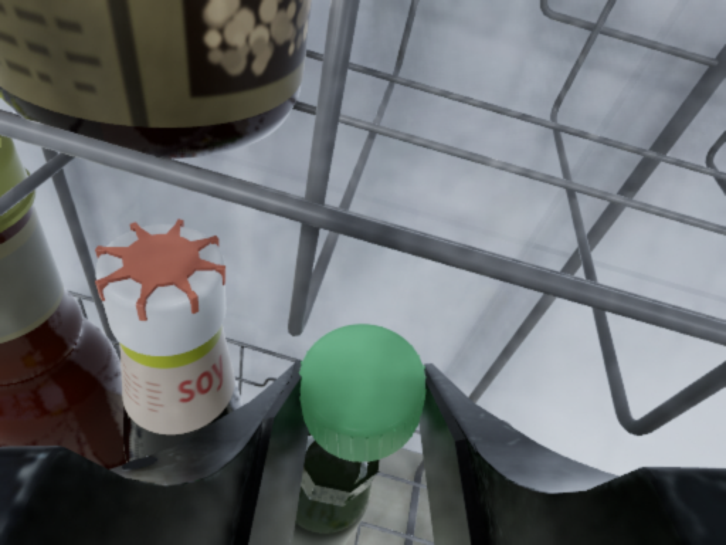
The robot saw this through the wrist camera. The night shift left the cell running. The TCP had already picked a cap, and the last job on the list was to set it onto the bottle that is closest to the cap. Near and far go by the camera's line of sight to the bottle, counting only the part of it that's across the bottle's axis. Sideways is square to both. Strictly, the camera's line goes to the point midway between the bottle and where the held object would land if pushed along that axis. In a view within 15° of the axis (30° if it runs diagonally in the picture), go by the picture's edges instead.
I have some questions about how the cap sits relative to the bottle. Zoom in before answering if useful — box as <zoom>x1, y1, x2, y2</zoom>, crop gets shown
<zoom>270, 300, 490, 520</zoom>
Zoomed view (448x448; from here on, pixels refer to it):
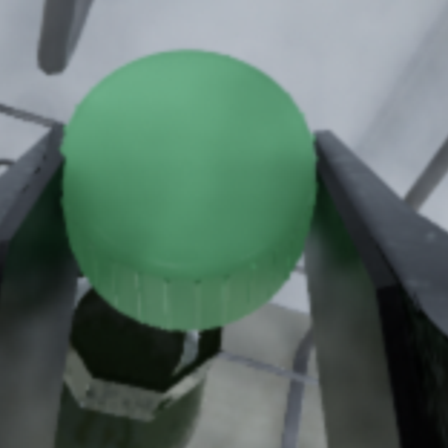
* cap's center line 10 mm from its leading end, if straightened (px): (201, 177)
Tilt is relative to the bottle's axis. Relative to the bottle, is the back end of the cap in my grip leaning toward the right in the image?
No
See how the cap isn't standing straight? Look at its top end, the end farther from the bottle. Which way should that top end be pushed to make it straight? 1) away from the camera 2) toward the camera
1
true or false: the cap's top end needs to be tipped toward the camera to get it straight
false
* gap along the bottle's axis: 28.3 mm
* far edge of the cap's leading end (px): (225, 113)
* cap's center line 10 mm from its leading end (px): (187, 177)
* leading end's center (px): (187, 210)
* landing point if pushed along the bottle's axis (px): (154, 288)
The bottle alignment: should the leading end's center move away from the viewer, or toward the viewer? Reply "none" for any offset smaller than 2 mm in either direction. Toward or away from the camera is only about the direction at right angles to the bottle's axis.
toward
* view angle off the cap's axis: 28 degrees
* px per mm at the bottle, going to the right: 5.8
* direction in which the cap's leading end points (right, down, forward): [-0.01, 0.70, 0.72]
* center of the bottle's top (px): (144, 298)
